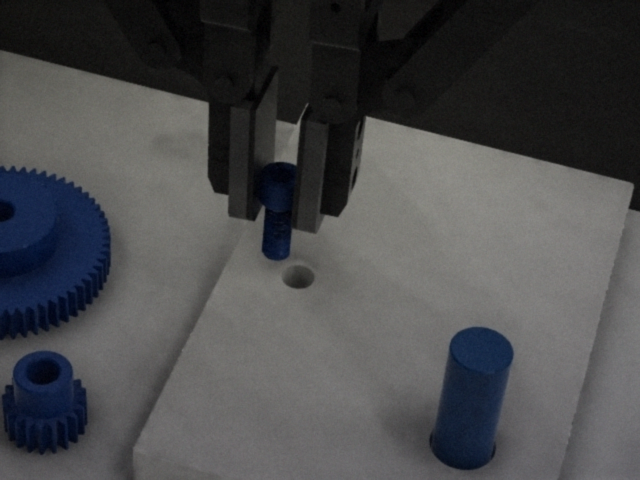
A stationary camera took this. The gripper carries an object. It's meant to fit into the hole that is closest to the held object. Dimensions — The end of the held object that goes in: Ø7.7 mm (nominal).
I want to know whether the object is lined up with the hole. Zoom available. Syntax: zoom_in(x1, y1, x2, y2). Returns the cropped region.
zoom_in(180, 160, 370, 350)
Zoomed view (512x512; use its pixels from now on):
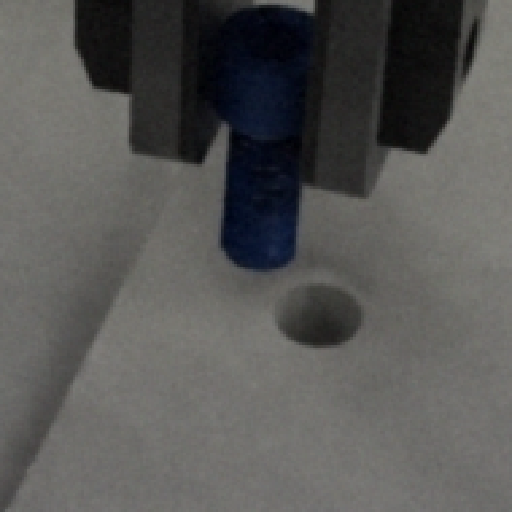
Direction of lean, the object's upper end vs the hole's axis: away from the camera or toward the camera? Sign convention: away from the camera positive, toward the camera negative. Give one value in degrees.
5
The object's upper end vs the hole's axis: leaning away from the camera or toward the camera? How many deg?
away, 5 deg
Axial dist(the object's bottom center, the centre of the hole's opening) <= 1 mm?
no
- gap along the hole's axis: 0.0100 m
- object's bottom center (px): (257, 248)
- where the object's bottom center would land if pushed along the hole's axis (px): (252, 317)
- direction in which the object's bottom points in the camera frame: [-0.09, 0.78, 0.63]
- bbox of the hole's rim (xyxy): [274, 283, 361, 344]
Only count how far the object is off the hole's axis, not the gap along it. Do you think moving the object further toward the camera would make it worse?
Yes
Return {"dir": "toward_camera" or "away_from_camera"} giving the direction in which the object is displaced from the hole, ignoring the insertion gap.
{"dir": "toward_camera"}
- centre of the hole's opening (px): (317, 313)
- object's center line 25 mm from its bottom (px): (275, 52)
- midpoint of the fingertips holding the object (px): (278, 69)
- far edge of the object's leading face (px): (259, 223)
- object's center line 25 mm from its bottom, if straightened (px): (271, 65)
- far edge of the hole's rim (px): (320, 283)
